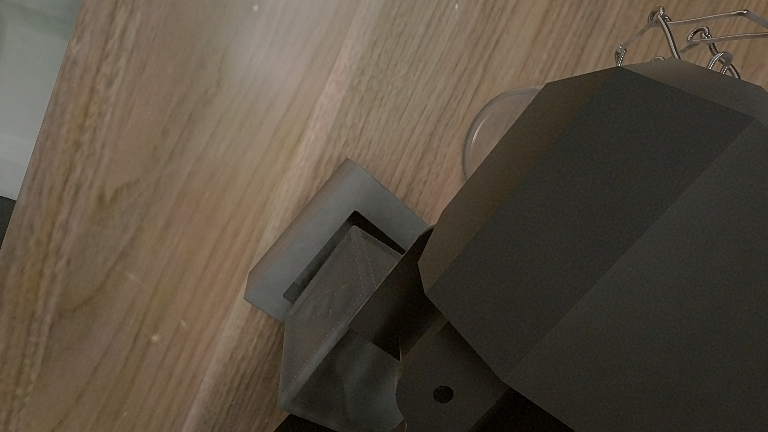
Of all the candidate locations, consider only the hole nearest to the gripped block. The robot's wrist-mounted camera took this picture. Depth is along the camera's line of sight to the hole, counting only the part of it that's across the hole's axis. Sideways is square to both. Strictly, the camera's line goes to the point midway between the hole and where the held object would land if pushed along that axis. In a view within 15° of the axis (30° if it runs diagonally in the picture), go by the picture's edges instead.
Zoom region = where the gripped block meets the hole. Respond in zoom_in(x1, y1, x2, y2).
zoom_in(190, 142, 480, 432)
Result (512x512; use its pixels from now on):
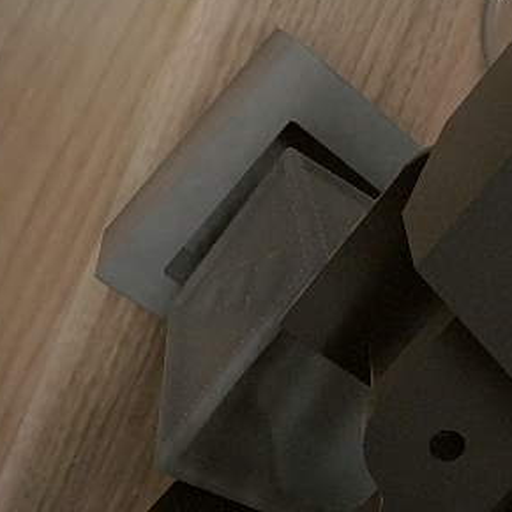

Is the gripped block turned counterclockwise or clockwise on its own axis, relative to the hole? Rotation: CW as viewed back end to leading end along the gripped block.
Counterclockwise

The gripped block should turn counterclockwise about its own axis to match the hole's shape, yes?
No

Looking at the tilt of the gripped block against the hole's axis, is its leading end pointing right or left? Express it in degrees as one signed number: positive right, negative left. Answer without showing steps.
+7

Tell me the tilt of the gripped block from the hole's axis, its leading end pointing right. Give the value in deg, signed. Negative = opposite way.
+7

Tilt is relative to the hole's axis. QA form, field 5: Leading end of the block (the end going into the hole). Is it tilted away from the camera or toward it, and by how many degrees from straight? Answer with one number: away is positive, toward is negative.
-4°

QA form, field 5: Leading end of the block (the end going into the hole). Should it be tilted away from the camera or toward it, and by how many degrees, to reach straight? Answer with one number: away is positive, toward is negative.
4°
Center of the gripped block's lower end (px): (311, 272)
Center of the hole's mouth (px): (301, 250)
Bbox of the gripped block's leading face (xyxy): [168, 143, 446, 382]
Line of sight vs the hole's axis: 27°
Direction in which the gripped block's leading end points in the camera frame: [-0.18, -0.35, 0.92]
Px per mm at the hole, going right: 3.5
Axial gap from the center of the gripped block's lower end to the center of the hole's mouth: 13.4 mm
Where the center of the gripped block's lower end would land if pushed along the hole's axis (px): (301, 252)
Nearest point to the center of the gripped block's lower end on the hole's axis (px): (310, 270)
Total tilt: 8°
